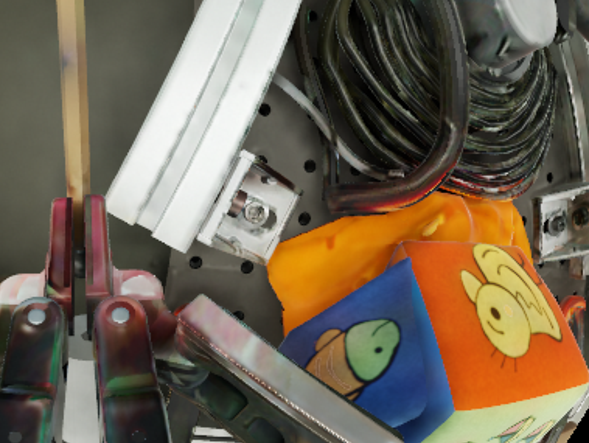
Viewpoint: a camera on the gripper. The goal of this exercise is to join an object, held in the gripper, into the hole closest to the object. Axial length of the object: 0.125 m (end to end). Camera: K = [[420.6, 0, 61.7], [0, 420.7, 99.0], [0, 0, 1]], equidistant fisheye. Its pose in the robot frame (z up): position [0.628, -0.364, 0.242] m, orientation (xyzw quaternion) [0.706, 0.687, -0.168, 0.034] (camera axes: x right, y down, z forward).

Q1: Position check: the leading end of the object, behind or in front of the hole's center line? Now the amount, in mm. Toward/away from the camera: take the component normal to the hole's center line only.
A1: 3.8 mm in front
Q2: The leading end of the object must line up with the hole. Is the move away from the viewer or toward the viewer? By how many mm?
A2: 3.8 mm away
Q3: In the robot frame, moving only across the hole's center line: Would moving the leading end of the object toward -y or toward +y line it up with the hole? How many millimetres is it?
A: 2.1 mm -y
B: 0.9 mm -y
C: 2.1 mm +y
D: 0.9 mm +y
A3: C
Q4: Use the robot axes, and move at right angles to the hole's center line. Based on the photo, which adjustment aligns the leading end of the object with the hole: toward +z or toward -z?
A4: -z
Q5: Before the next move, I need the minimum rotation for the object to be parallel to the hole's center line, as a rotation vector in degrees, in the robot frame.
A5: [0, -14, 3]
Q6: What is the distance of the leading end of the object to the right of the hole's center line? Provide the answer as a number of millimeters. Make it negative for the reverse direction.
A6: -3.1
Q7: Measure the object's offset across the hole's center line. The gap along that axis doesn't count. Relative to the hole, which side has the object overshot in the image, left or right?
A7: Left
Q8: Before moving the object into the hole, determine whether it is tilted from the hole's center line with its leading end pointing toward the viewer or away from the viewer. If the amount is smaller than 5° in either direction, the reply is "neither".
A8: away
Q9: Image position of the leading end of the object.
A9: (81, 273)
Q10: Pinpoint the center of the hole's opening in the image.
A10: (91, 335)
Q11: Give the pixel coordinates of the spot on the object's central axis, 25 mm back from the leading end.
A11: (79, 214)
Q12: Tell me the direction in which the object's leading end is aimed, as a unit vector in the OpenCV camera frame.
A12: [0.05, 0.95, 0.30]
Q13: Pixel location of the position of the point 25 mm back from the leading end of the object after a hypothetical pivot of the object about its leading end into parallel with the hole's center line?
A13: (79, 206)
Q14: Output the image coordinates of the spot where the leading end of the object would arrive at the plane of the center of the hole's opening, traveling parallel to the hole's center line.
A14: (83, 341)
